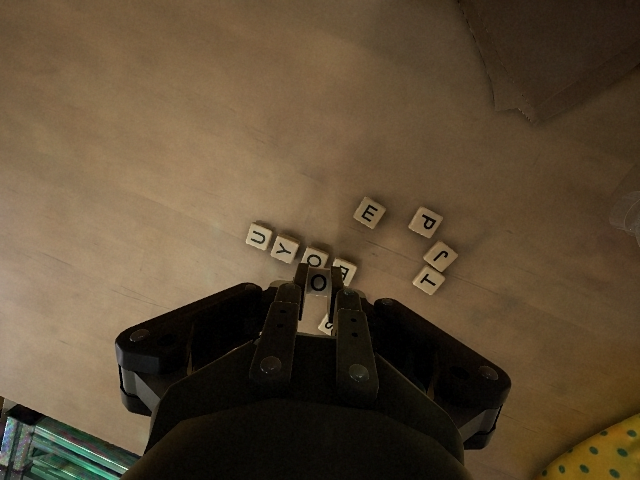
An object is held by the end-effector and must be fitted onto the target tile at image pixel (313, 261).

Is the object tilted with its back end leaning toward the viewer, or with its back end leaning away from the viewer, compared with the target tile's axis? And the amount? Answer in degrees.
Can't tell exactly from this view: somewhere between 25° toward and 3° away. I'd look again from closer, or from another side.
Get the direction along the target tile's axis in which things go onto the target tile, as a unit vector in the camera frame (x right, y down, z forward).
[0.11, -0.26, 0.96]
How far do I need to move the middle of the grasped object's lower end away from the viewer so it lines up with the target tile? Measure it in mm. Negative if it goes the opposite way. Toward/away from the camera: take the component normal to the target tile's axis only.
-1
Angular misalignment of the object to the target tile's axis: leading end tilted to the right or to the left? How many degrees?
Unclear from this view: somewhere between 16° left and 12° right. A closer look or another angle would help.
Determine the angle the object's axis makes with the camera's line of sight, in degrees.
15°
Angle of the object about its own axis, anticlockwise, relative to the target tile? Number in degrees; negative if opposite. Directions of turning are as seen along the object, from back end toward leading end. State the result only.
16
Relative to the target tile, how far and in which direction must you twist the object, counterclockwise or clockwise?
Twist it 16° clockwise.
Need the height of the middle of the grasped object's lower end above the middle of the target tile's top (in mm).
31 mm
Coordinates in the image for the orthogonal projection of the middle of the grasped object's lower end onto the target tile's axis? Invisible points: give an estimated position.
(308, 276)
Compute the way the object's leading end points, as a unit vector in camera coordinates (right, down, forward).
[0.05, -0.11, 0.99]
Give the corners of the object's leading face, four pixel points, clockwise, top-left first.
(306, 265), (333, 268), (330, 295), (303, 292)
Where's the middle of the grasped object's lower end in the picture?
(318, 280)
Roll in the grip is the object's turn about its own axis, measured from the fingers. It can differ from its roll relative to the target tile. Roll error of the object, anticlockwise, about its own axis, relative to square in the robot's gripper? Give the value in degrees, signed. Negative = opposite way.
1
